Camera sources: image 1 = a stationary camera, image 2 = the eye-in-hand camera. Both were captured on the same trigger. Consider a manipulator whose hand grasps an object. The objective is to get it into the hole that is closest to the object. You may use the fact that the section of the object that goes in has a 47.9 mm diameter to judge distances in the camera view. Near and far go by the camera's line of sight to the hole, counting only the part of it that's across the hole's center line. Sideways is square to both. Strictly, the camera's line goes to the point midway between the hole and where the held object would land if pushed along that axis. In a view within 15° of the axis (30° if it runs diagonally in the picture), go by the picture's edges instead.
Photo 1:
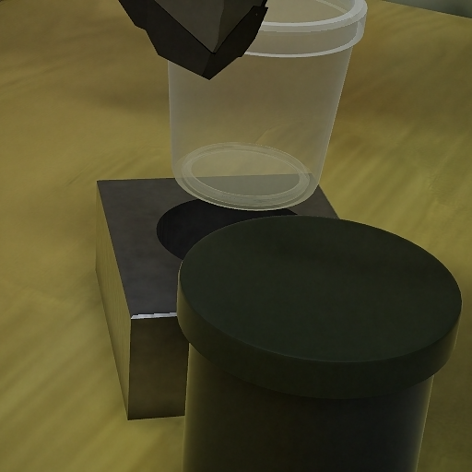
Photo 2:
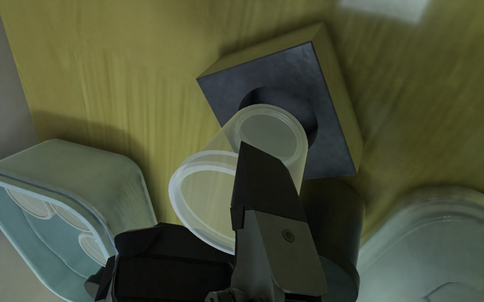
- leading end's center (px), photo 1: (244, 178)
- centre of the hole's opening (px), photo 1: (236, 232)
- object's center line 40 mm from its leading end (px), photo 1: (258, 52)
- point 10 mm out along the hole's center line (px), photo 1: (238, 203)
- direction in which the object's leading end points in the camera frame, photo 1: [-0.09, 0.87, 0.49]
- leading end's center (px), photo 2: (268, 137)
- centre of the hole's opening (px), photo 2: (276, 123)
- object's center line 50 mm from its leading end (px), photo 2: (234, 202)
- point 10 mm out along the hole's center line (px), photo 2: (270, 132)
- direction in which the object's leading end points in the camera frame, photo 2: [0.35, -0.60, 0.72]
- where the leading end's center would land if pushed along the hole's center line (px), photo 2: (278, 121)
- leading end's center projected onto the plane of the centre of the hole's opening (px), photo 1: (240, 230)
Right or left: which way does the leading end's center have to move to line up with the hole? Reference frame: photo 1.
left
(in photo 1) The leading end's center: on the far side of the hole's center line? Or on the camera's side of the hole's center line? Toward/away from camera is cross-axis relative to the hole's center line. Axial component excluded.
far side
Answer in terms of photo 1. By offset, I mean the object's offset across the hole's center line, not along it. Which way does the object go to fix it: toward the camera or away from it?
Toward the camera, 1.8 mm.
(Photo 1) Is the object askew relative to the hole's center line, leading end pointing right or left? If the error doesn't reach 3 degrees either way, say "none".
none
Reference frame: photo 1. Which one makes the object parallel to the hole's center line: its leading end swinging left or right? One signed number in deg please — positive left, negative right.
-1
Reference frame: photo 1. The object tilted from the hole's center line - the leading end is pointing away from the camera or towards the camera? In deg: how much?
away, 1 degree
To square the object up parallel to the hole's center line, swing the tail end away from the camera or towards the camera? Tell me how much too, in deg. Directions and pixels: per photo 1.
away, 1 degree
